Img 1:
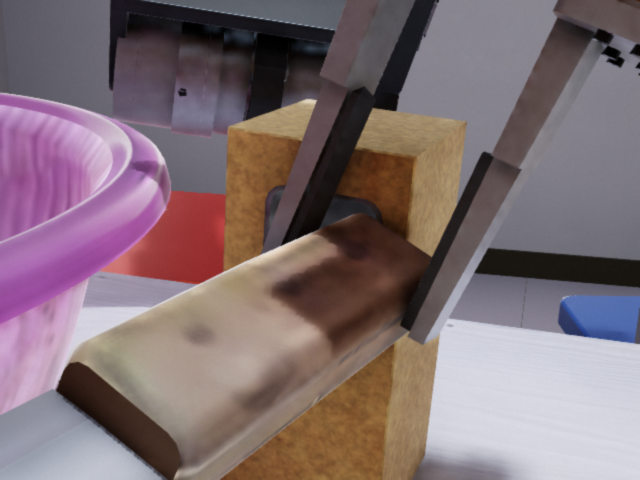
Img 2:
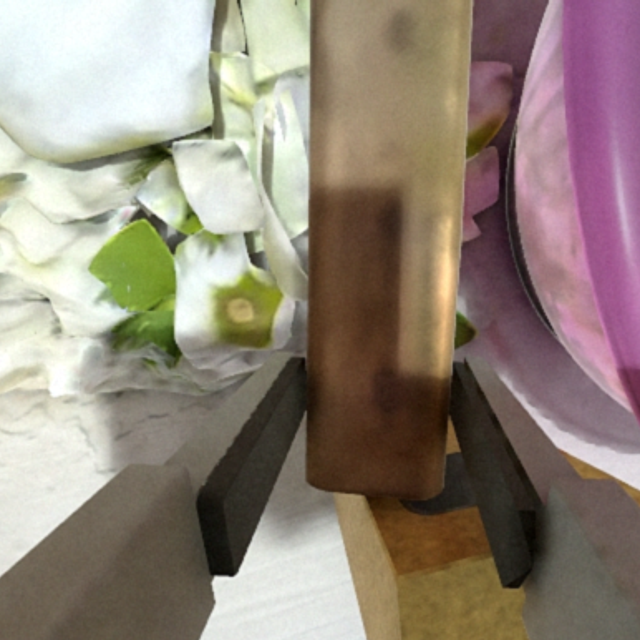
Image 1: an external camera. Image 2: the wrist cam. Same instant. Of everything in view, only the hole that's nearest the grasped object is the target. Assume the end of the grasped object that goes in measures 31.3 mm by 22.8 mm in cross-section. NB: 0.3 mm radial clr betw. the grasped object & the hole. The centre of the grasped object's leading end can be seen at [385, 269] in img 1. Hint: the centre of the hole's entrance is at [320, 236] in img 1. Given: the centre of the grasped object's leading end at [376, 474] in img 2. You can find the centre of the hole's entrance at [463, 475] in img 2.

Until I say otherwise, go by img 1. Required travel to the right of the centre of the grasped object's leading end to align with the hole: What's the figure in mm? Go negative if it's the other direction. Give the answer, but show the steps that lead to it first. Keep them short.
Leading end at [385, 269], hole at [320, 236]
Gap along the axis ≈ 1.8 mm
Pushed straight in, it lands at [387, 267]
Its miss has a component of 67.5 px to the right
Scale that way ≈ 3.45 px/mm
Offset = 67.5 / 3.45 = 19.6 mm
Answer: -19.6
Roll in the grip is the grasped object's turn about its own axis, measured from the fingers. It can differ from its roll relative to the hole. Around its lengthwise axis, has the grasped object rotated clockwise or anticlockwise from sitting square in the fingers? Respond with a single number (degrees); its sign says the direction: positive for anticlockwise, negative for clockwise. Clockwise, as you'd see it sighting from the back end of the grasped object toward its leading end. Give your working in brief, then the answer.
Across its leading end, its midline runs from [340, 238] to [432, 302]
Square in the fingers, that would run from [338, 244] to [435, 297]
So it's rolled about 7° clockwise
Answer: -7
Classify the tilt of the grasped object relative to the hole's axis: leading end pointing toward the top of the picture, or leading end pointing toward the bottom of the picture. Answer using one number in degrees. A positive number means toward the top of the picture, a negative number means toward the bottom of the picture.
-3
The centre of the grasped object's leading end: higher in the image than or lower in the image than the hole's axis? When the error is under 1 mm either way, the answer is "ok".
Lower
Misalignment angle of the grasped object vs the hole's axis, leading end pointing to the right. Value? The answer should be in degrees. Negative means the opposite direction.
6
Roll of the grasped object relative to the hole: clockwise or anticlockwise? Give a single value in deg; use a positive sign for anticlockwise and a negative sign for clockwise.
-22
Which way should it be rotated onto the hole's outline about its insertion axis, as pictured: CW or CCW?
CCW
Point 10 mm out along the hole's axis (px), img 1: [306, 246]
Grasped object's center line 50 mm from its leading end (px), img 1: [292, 327]
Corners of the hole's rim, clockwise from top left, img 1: [271, 186], [379, 205], [371, 287], [266, 264]
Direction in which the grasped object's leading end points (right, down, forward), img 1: [0.47, -0.22, 0.85]
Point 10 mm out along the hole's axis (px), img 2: [461, 435]
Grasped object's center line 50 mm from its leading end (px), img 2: [383, 260]
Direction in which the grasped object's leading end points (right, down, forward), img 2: [-0.03, 0.99, 0.16]
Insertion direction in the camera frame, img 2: [0.09, 0.98, 0.16]
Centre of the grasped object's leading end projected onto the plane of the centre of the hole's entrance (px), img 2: [377, 481]
